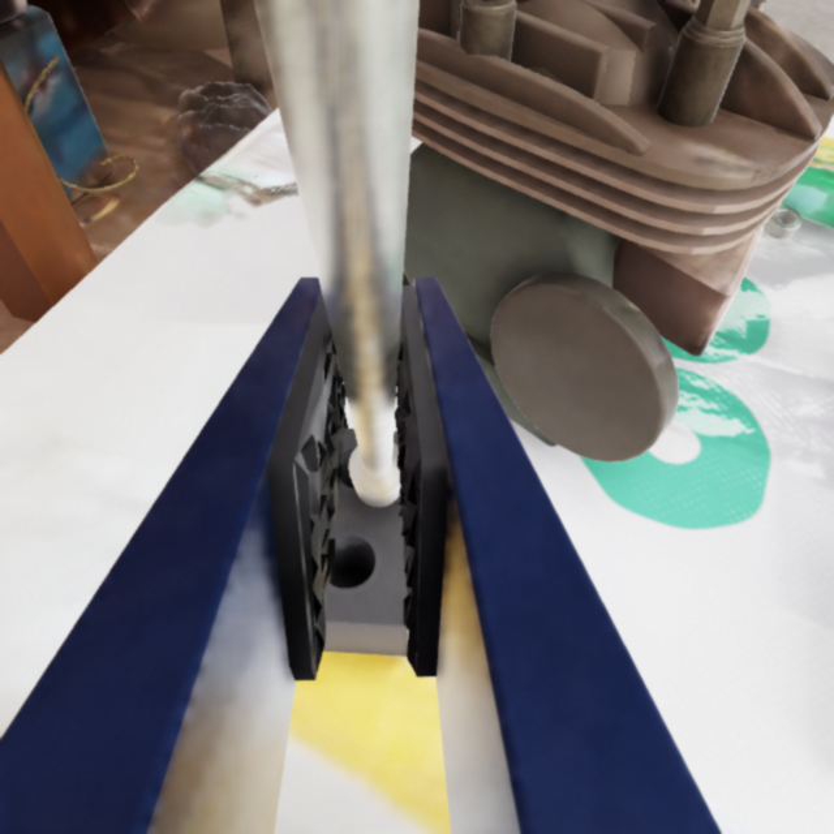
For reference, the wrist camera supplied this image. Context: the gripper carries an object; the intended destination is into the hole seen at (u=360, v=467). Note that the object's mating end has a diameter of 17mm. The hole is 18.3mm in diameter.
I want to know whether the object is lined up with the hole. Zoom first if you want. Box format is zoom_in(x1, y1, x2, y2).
zoom_in(250, 330, 520, 600)
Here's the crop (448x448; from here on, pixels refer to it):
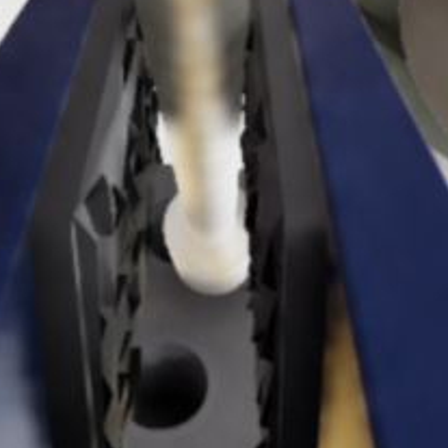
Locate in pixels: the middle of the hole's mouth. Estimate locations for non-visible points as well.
(183, 228)
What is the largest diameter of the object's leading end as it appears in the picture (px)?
80 px
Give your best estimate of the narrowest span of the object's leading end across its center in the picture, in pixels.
79 px
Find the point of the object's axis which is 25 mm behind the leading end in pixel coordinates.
(211, 236)
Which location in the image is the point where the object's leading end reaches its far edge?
(209, 216)
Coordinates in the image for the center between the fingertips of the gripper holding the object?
(199, 49)
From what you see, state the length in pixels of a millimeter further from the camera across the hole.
3.8
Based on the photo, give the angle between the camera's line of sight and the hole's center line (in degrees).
32°
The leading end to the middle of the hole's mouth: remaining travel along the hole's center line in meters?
0.0064 m
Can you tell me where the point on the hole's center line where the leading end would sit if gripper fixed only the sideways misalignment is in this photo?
(181, 212)
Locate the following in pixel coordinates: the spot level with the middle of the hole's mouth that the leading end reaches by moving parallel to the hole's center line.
(215, 270)
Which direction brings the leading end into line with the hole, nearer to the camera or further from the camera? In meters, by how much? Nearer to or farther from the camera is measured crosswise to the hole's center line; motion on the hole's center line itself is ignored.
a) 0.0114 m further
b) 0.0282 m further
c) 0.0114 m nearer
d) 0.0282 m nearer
a
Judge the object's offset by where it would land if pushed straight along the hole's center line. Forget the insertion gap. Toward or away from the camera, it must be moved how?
Away from the camera
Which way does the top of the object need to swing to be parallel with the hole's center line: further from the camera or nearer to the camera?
further
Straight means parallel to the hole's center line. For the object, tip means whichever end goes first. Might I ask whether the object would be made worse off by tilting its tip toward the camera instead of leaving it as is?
No
